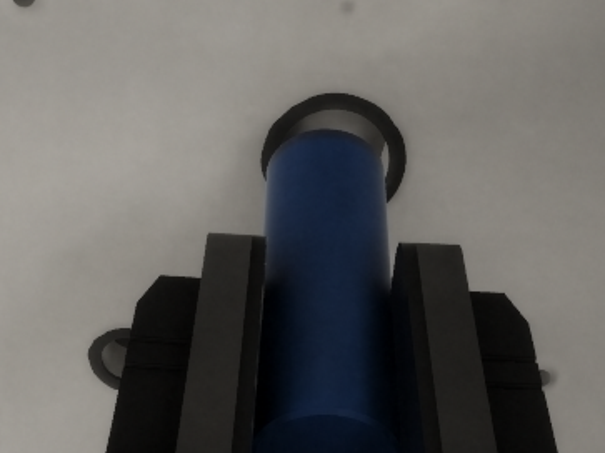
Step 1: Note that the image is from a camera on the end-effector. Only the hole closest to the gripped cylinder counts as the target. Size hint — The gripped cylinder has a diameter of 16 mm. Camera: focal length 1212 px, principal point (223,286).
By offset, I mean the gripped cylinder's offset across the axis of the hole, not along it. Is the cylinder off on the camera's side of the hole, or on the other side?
the camera's side
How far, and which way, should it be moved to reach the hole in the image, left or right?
1.3 mm right
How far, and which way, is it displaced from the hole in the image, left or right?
1.3 mm left
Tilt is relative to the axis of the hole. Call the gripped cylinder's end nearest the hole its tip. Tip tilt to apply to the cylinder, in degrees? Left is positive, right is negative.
+2°
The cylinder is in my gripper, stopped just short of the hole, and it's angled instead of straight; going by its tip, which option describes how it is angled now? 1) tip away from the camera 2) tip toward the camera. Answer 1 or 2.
2
